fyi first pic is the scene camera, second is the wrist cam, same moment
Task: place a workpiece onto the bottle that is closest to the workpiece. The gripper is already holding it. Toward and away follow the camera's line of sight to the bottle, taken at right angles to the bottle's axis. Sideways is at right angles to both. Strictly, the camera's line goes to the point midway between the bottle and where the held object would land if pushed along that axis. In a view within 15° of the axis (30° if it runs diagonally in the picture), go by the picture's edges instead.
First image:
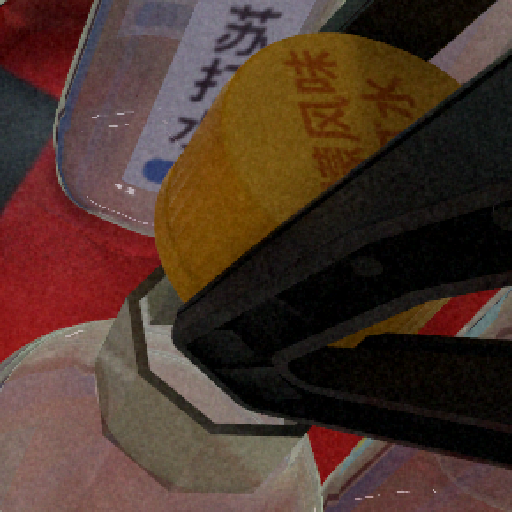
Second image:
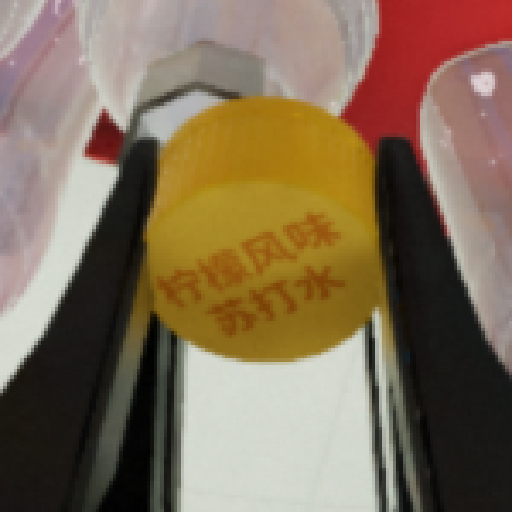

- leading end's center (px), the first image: [292, 245]
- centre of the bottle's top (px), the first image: [238, 338]
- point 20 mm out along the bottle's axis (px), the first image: [306, 238]
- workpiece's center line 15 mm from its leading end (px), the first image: [354, 168]
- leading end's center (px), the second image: [266, 194]
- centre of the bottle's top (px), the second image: [204, 161]
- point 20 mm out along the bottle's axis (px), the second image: [192, 239]
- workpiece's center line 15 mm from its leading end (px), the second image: [263, 262]
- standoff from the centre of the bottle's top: 0.74 cm
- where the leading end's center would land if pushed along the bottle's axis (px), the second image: [267, 168]
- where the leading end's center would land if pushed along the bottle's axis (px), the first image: [268, 281]

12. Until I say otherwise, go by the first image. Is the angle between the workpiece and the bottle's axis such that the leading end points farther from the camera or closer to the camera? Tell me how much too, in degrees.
farther, 1°

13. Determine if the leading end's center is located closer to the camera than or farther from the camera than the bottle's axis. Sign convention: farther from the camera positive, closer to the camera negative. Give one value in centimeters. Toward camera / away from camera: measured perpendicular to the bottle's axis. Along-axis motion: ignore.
0.91

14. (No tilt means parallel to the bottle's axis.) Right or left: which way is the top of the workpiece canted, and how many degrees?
Right, 3 degrees

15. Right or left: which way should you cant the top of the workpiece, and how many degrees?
Left, 3 degrees
